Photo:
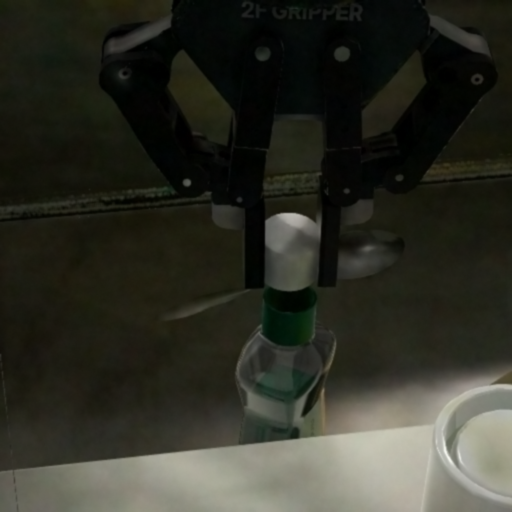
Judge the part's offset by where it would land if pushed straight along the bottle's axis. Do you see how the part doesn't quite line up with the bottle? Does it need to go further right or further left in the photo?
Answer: It needs to go further right.

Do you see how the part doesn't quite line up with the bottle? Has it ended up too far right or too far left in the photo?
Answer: It's ended up too far left.

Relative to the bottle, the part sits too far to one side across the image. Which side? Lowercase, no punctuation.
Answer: left

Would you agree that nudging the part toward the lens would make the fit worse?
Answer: No

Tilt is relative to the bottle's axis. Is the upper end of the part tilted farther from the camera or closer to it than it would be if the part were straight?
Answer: closer

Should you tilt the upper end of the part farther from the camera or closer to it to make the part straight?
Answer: farther
